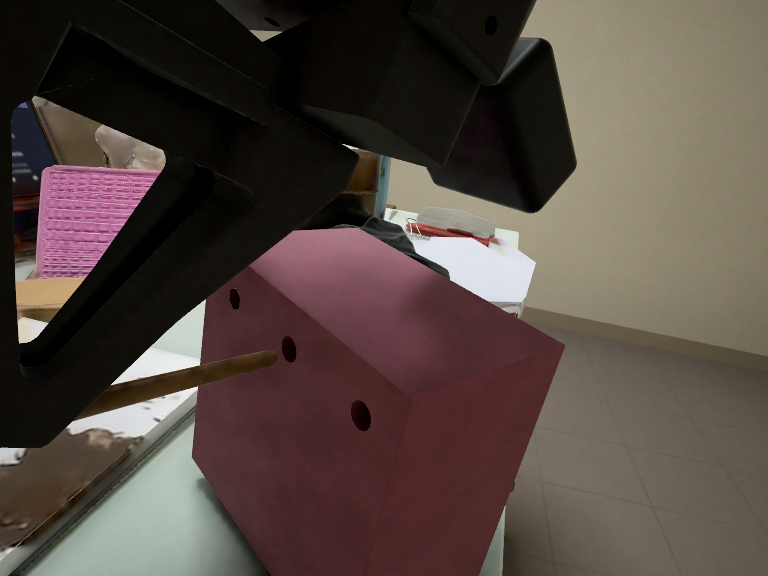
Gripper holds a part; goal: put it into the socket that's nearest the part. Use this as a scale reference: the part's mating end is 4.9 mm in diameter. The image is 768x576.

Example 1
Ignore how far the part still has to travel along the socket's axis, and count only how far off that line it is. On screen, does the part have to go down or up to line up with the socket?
Up
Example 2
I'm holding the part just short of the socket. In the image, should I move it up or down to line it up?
up
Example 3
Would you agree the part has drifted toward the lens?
Yes
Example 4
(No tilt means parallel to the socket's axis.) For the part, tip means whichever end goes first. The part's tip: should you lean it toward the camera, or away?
away
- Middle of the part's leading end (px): (275, 356)
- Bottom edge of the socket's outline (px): (291, 362)
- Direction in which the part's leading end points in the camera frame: [0.75, -0.14, 0.64]
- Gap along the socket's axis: 5.1 mm
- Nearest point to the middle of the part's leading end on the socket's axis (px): (271, 353)
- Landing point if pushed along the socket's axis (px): (292, 352)
